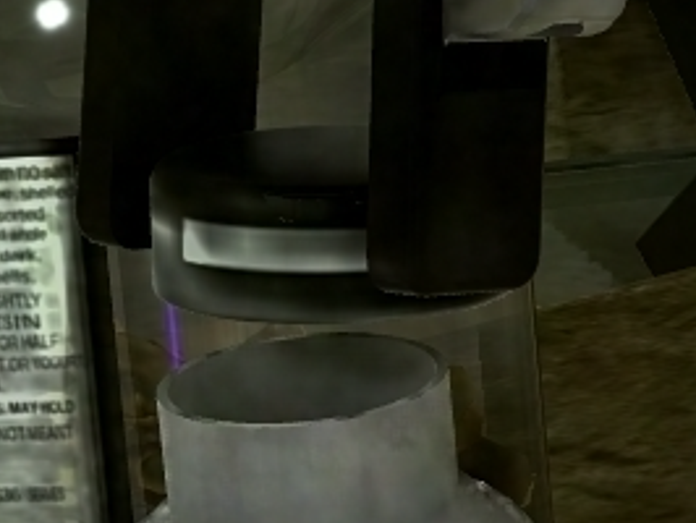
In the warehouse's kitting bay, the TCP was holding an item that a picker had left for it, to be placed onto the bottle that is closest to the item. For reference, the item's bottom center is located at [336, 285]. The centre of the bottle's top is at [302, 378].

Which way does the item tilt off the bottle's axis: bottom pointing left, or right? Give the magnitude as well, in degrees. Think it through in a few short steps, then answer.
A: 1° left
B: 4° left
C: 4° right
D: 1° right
Bottom at [336, 285]
10 mm back along its center line: [334, 196]
If it were straight, that would be at [328, 198]
The difference has a component of 6.5 px right
At about 9.19 px/mm, that's 6.5 / 9.19 = 0.7 mm
Its tail end leans asin(0.7 / 10) = 4° that way, so its bottom points left
Answer: B

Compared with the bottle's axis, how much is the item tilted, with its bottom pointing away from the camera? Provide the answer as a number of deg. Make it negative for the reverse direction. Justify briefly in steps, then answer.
If it were straight, the item would be seen about 73° from end-on
It's seen about 78° from end-on
Its tail end leans 78 - 73 = 5° away from the camera, so its bottom points toward the camera
Answer: -5

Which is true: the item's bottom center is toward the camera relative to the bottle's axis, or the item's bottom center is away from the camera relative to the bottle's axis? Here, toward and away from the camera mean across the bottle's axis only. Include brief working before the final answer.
Bottom at [336, 285], bottle at [302, 378]
Gap along the axis ≈ 6.9 mm
Pushed straight on, it lands at [342, 345]
Its miss has a component of 29.3 px away from the camera
Scale that way ≈ 2.83 px/mm
Offset = 29.3 / 2.83 = 10.4 mm
Answer: Away

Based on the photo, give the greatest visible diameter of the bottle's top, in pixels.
292

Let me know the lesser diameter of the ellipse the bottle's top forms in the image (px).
91

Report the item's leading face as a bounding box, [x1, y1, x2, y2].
[154, 248, 520, 326]

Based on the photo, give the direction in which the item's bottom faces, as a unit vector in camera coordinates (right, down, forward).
[0.03, 0.98, 0.20]

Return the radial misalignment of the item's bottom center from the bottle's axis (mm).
11.4
